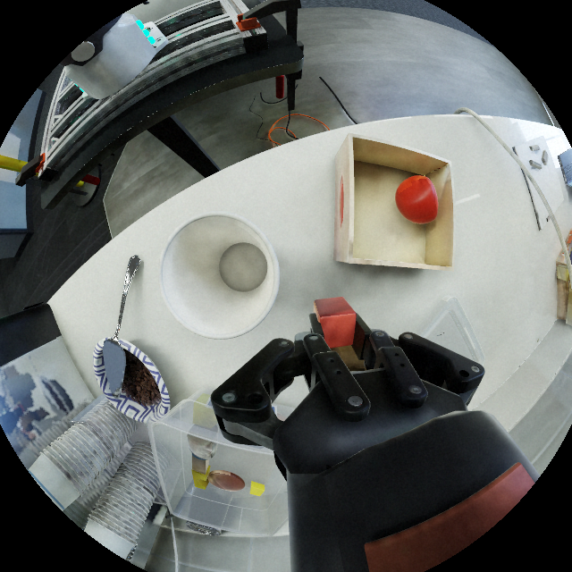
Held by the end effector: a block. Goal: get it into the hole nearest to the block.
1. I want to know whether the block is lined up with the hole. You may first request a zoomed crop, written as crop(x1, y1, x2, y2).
crop(200, 210, 380, 390)
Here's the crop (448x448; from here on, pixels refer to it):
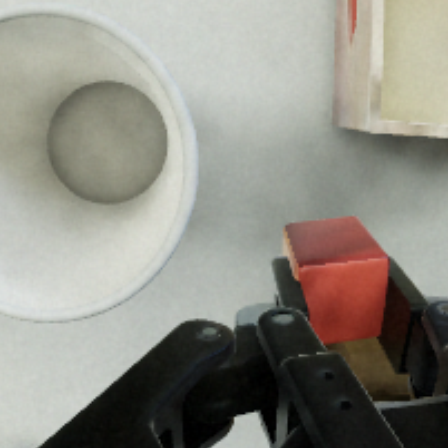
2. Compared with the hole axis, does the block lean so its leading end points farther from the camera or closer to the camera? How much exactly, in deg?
8° farther
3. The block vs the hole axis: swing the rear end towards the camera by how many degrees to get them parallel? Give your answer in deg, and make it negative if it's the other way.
-8
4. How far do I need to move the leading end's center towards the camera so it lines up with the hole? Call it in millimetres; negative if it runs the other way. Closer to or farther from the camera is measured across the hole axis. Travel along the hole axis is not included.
-16.6
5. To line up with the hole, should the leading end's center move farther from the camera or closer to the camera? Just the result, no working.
Farther
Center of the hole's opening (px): (384, 334)
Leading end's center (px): (330, 316)
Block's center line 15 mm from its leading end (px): (331, 275)
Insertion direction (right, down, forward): [-0.02, 0.99, 0.16]
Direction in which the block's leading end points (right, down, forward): [0.06, 0.96, 0.27]
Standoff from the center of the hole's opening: 11.4 mm
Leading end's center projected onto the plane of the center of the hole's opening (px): (327, 348)
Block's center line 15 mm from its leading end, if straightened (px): (334, 272)
